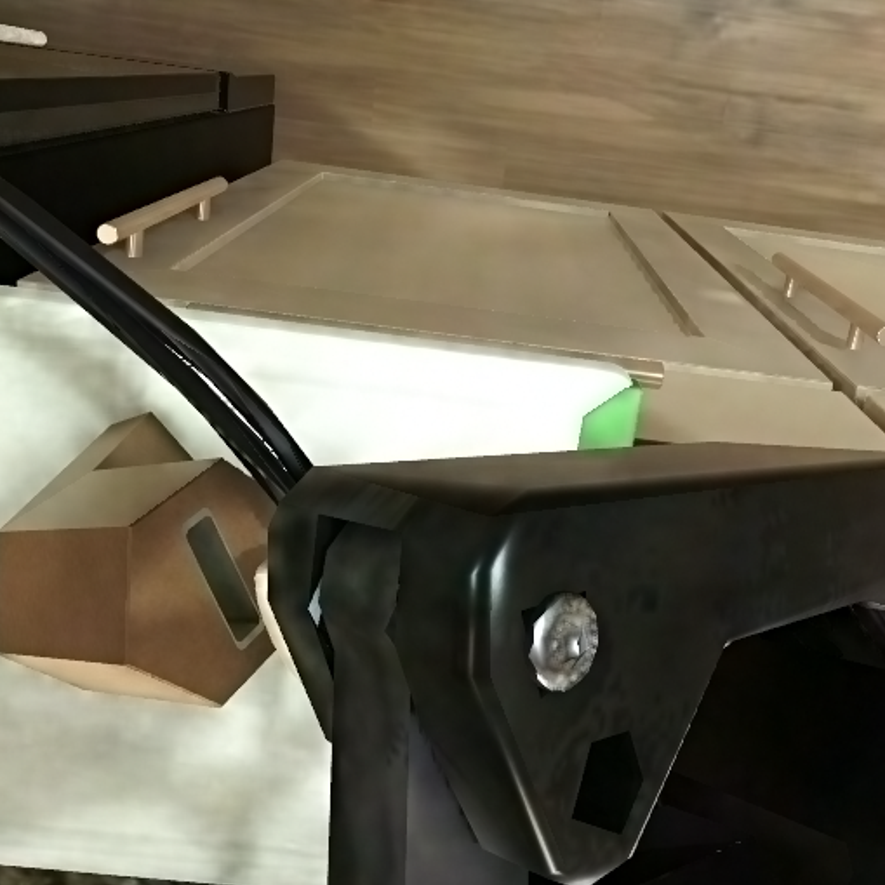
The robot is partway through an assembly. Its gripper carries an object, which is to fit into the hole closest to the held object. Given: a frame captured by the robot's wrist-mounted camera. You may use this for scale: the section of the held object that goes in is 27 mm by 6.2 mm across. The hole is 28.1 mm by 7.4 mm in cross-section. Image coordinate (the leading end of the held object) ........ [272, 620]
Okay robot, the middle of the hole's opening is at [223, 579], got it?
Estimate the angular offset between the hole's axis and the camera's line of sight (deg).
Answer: 38°

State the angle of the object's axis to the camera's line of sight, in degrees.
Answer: 49°

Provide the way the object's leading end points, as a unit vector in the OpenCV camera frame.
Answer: [-0.90, 0.23, 0.38]

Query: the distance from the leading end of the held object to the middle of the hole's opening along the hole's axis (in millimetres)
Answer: 12.2 mm

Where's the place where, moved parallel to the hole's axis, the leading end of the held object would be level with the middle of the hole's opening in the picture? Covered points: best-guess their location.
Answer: [233, 619]

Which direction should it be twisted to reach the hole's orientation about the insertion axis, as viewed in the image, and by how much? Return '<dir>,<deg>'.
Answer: counterclockwise,4

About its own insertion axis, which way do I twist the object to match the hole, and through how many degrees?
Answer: Counterclockwise, through 4 degrees.

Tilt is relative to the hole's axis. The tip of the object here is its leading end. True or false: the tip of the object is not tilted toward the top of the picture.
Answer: True

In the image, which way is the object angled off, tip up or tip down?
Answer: Tip down

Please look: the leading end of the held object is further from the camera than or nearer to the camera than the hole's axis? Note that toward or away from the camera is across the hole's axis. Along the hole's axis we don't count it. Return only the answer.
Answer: Further

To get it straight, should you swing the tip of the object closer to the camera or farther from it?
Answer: farther

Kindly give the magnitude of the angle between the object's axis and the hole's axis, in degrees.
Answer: 10°
